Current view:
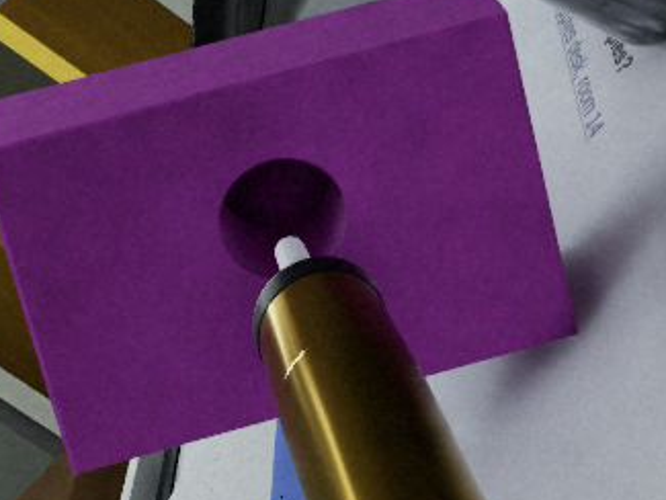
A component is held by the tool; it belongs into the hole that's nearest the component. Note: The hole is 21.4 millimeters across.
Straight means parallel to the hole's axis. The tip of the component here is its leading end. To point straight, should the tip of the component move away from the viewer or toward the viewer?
away

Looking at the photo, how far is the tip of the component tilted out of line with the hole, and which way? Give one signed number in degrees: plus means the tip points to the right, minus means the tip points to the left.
-6°
